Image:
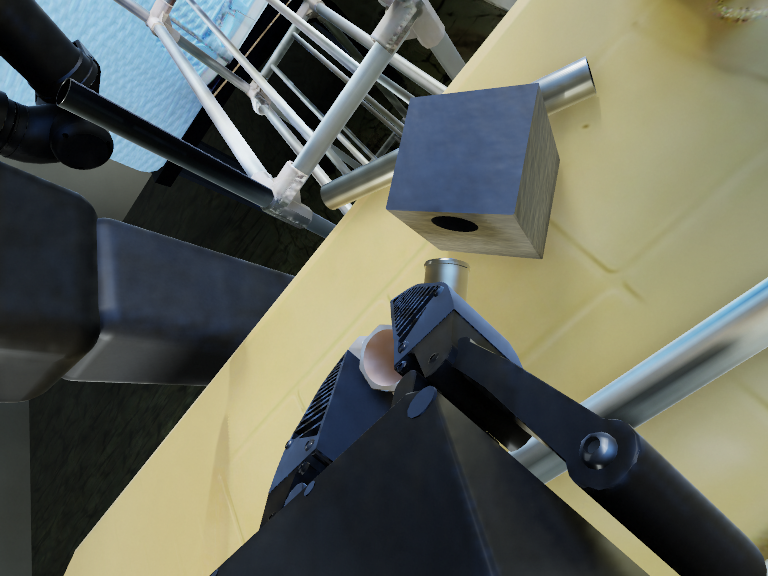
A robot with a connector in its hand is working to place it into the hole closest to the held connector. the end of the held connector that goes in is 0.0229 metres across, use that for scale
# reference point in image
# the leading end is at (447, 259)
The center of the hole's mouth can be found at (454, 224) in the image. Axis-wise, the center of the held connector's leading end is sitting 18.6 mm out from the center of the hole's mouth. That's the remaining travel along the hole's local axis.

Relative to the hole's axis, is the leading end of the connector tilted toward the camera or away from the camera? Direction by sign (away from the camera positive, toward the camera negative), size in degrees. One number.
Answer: 5
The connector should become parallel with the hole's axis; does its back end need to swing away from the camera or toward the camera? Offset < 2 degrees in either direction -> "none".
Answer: away
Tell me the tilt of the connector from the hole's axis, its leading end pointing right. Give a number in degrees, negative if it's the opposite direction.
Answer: -6
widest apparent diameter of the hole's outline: 48 px
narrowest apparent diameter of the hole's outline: 14 px
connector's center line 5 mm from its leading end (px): (447, 269)
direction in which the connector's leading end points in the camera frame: [0.11, -0.97, 0.21]
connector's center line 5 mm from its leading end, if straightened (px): (445, 269)
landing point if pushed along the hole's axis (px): (455, 224)
